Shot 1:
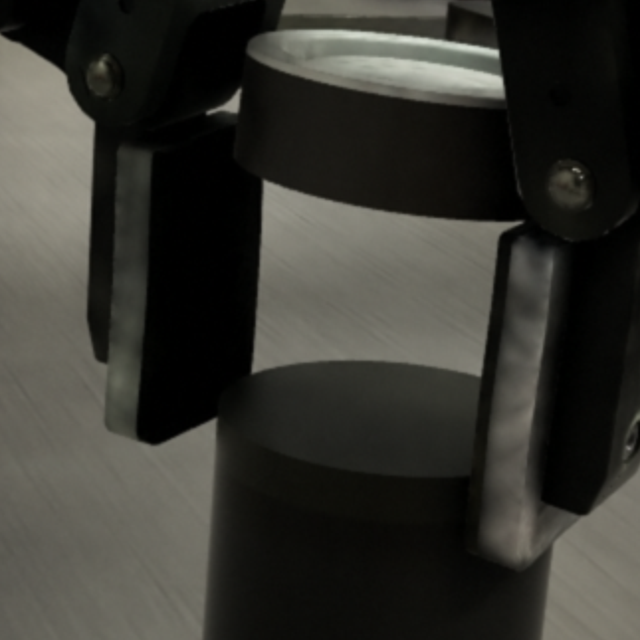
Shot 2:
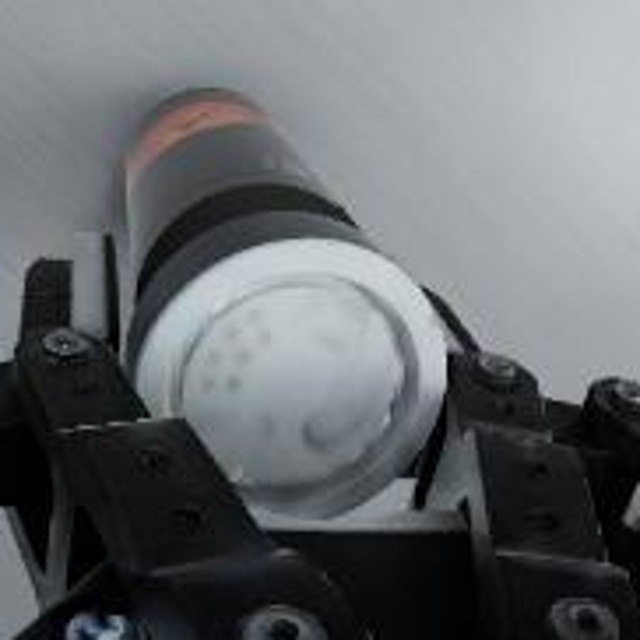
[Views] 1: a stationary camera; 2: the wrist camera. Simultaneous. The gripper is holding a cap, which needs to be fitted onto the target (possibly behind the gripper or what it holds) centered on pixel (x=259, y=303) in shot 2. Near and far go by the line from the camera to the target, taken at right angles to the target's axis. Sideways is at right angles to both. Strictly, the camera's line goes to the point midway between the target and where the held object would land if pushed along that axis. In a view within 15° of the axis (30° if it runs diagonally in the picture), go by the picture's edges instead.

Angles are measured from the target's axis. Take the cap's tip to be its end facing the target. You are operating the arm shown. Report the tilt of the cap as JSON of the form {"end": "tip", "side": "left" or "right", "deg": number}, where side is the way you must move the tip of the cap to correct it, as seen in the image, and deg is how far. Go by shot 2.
{"end": "tip", "side": "right", "deg": 3.2}
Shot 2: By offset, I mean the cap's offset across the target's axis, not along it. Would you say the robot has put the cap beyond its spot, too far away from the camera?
No
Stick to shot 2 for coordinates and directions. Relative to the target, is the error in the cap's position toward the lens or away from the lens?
Toward the lens
